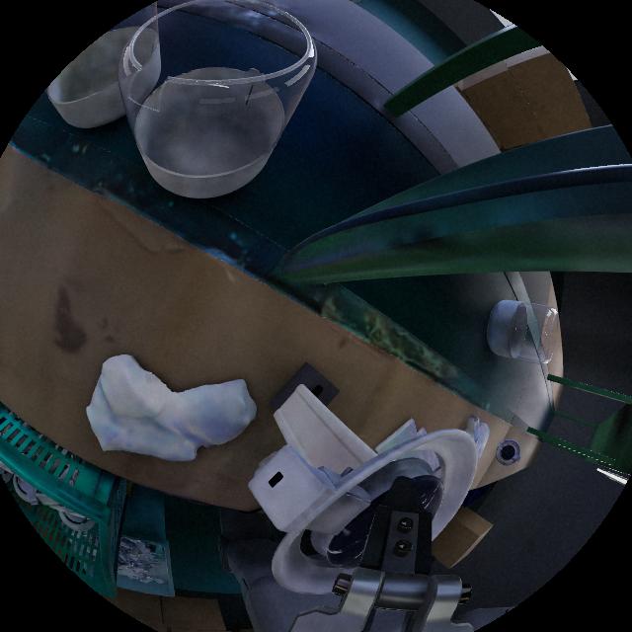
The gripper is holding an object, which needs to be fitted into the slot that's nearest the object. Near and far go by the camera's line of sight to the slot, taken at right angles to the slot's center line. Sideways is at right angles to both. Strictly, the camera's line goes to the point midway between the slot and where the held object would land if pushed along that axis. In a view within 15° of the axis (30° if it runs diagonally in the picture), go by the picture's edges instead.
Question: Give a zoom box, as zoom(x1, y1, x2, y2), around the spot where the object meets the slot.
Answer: zoom(180, 350, 400, 570)
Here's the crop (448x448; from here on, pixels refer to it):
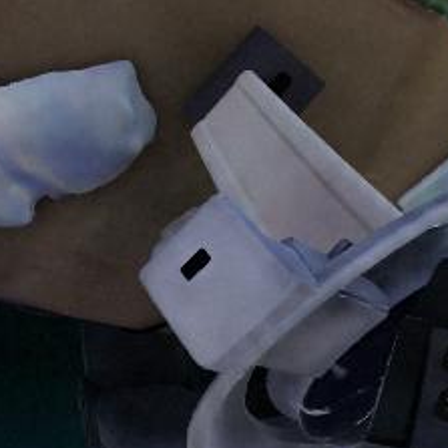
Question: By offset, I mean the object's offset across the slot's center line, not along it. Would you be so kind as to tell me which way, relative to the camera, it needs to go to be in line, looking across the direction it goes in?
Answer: Away from the camera
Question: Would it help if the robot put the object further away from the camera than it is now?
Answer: Yes
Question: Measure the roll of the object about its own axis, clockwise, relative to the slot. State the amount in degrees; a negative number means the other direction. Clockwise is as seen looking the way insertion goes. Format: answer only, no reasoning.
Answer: -2
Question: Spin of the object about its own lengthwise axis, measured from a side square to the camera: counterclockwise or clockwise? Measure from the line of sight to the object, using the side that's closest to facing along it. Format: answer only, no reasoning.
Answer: Counterclockwise
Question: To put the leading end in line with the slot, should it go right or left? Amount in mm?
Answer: Right, 16 mm
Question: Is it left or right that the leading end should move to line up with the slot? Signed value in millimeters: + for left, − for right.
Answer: -16
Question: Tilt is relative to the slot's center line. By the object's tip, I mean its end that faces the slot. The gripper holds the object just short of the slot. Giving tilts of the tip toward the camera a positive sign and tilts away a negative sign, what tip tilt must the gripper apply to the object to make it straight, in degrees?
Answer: +4°
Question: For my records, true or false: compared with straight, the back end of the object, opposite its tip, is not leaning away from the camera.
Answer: True
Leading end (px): [223, 106]
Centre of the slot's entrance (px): [258, 107]
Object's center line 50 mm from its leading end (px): [250, 144]
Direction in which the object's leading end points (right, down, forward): [-0.37, -0.07, 0.93]
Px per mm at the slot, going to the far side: 1.3
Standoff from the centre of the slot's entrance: 9 mm
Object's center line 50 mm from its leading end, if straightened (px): [255, 148]
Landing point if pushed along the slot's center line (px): [218, 99]
